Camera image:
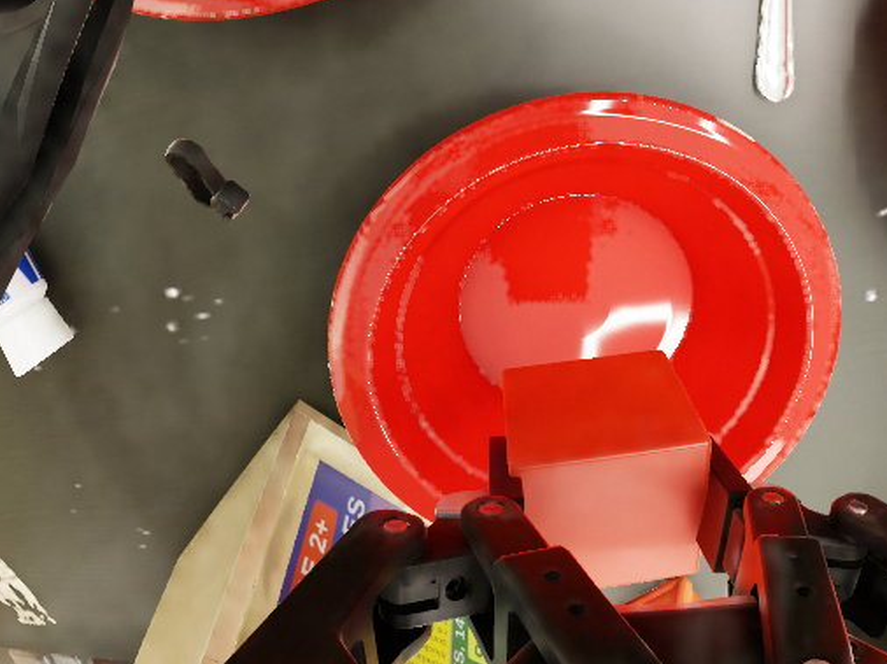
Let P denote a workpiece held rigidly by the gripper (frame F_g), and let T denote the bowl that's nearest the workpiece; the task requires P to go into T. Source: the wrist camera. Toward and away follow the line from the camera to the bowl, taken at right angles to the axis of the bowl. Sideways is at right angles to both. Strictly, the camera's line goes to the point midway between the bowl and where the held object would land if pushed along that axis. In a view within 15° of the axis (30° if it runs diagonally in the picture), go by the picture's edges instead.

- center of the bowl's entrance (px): (600, 376)
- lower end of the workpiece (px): (587, 423)
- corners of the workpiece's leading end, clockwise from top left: (500, 367), (663, 346), (661, 471), (518, 490)
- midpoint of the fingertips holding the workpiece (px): (596, 463)
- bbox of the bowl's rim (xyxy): [372, 146, 808, 537]
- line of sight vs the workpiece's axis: 35°
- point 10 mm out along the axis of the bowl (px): (606, 392)
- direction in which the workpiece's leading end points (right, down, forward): [0.01, -0.51, 0.86]
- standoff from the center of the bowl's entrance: 20 mm
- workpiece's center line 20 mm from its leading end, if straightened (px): (598, 465)
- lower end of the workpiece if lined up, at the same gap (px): (612, 411)
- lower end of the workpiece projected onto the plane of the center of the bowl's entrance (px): (578, 386)
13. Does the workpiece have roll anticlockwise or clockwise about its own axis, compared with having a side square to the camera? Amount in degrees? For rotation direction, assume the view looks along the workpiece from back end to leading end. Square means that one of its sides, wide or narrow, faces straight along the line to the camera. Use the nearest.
9° clockwise
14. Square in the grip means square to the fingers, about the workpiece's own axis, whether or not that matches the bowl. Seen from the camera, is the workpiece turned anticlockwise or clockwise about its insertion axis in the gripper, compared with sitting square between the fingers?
Anticlockwise
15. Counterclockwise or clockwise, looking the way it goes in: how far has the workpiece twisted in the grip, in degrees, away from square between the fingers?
counterclockwise, 8 degrees
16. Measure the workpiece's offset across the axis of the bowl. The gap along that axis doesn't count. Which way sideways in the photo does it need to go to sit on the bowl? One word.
right
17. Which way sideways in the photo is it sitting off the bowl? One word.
left
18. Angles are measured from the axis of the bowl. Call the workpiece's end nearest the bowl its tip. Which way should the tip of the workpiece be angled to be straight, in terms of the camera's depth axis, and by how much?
Toward the camera, 2°
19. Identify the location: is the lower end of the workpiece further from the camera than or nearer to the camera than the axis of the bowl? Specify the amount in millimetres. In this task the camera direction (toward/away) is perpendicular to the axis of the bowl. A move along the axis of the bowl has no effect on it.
1 mm further
